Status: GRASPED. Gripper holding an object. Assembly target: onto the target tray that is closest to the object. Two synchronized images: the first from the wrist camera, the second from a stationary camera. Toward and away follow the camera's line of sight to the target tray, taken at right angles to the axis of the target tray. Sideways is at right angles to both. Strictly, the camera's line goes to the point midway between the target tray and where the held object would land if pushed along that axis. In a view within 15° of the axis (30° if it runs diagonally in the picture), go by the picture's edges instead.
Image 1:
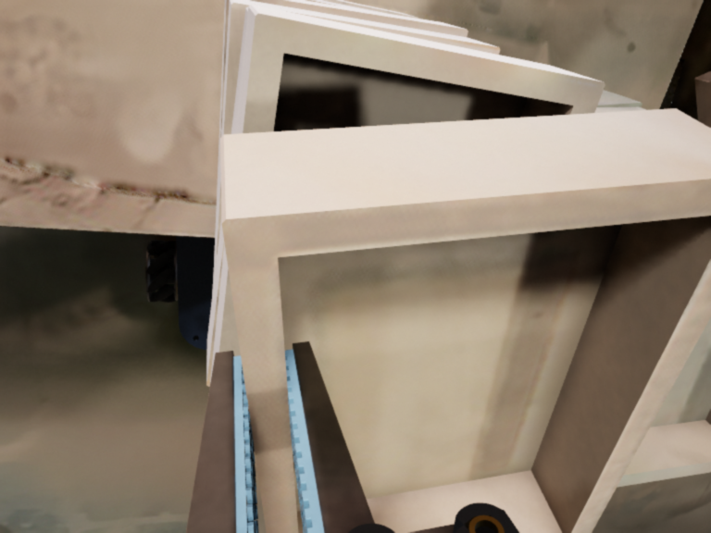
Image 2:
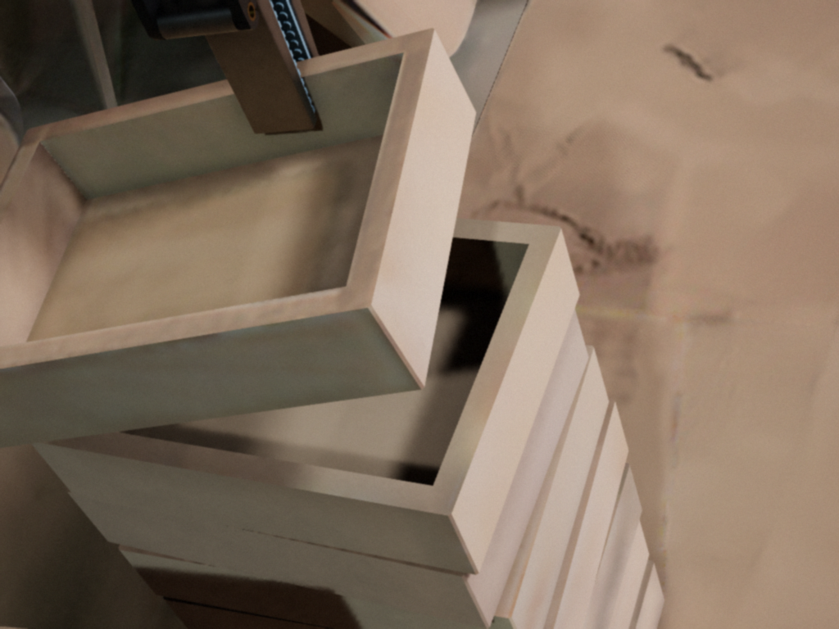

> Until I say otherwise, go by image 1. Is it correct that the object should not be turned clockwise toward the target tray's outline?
No
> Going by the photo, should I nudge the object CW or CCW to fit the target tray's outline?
Nudge it 12° CW.
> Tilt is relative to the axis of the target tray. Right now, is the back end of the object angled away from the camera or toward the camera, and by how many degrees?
Away from the camera, 7 degrees
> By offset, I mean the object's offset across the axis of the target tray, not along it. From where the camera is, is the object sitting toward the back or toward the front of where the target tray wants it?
back
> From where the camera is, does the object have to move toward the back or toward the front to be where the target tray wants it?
front
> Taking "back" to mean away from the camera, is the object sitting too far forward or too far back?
too far back
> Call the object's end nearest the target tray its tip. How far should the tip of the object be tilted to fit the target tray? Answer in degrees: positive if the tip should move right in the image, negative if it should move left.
-5°
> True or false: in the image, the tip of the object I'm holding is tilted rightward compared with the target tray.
True
